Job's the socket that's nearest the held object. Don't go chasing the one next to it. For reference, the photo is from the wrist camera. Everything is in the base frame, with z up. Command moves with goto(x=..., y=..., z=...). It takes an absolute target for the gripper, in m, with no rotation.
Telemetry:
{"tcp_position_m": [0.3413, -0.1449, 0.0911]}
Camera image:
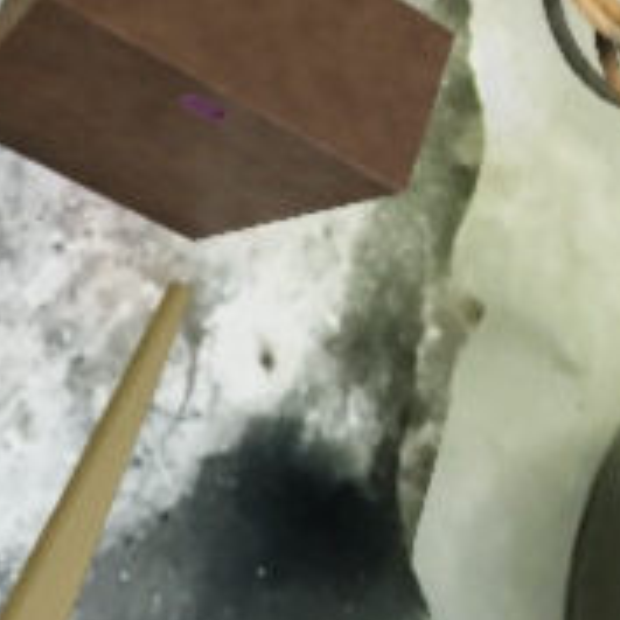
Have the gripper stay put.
goto(x=0.3413, y=-0.1449, z=0.0911)
